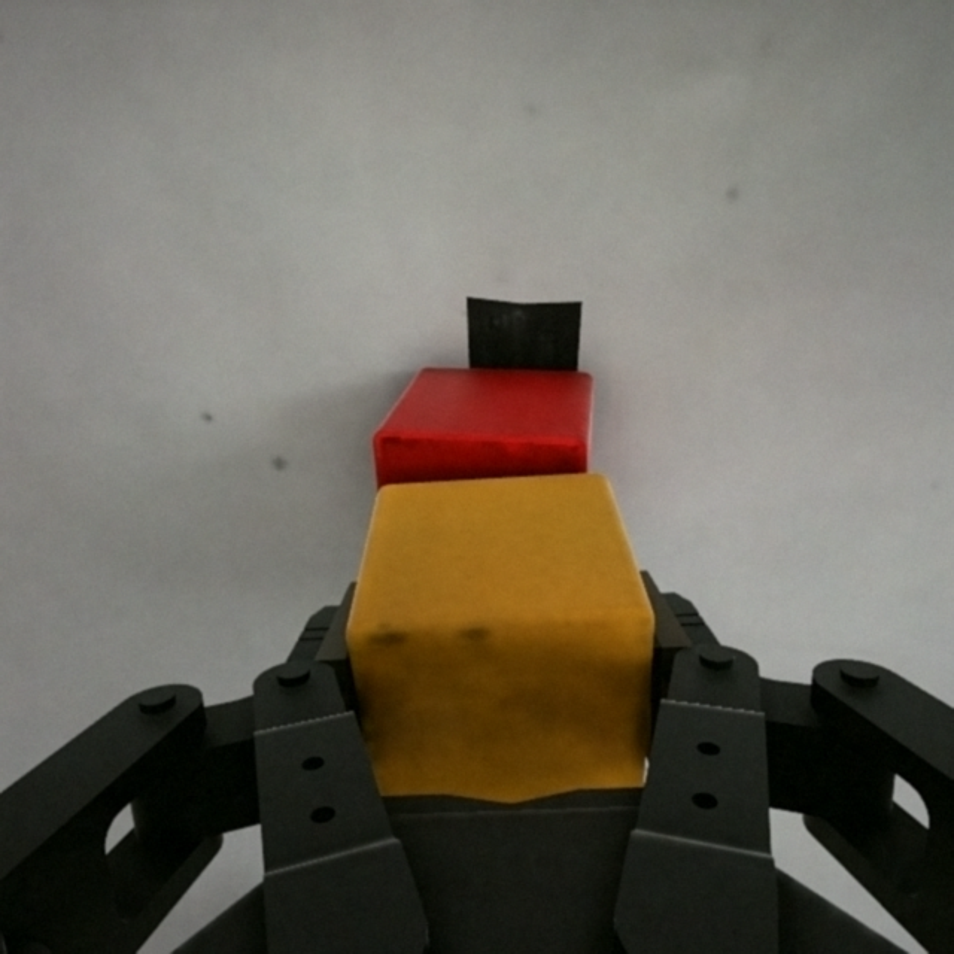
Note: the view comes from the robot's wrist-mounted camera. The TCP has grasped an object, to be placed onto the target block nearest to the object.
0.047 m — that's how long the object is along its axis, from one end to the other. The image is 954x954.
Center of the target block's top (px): (478, 536)
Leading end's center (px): (497, 569)
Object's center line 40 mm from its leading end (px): (504, 704)
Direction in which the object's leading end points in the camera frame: [-0.01, -0.47, 0.88]
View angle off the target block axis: 32.9°
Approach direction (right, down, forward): [0.16, -0.45, 0.88]
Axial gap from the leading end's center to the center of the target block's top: 6 mm
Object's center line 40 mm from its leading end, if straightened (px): (464, 699)
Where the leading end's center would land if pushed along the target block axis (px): (500, 555)
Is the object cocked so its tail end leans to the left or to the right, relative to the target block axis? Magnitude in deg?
Right, 9.8°
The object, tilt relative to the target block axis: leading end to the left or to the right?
Left
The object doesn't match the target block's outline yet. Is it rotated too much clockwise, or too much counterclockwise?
It's rotated too much counterclockwise.
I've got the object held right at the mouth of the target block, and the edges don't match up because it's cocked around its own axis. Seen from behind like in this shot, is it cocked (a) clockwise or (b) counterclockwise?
b
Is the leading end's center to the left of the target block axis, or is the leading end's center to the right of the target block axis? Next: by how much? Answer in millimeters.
Right, 6 mm
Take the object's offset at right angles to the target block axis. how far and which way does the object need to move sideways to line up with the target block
6 mm left
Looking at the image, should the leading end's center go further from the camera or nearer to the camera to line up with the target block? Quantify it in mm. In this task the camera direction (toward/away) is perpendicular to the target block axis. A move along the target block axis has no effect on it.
Nearer, 3 mm
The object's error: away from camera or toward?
Away from the camera.
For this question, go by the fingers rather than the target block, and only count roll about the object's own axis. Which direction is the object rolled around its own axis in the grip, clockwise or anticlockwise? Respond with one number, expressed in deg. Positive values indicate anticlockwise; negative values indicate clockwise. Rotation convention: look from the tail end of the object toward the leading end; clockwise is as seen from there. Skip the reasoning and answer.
+1.0
